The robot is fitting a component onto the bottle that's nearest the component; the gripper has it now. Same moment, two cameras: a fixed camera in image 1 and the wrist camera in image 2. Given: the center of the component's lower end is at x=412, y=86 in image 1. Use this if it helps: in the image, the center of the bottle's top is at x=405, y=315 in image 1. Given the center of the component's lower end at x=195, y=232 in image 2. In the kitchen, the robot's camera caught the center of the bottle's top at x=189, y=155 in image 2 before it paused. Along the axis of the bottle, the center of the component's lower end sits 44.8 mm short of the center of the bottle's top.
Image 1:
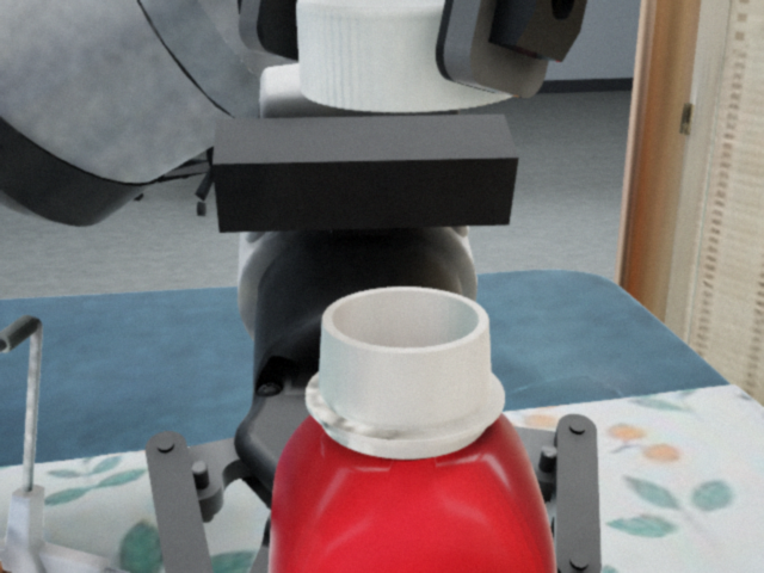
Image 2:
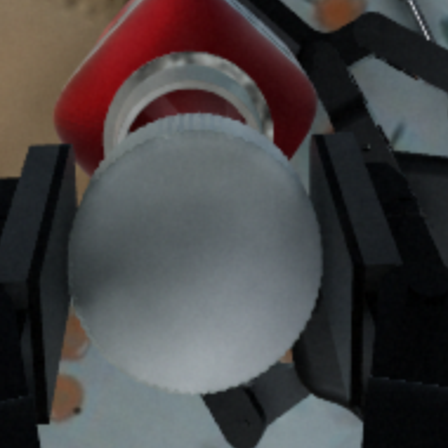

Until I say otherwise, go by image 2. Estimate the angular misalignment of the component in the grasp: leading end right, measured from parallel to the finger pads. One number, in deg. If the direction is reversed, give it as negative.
0

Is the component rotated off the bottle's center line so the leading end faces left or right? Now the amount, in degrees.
1° right

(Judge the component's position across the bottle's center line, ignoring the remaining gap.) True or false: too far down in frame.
True

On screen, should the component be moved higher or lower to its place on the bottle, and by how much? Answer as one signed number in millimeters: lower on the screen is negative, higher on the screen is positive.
+1.7 mm
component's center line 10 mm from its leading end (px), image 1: x=411, y=30
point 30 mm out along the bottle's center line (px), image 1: x=406, y=167
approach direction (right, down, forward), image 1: [0.00, 0.94, 0.35]
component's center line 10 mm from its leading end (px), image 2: x=195, y=249
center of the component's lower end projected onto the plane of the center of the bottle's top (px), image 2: x=190, y=163
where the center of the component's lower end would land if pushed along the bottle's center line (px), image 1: x=410, y=313
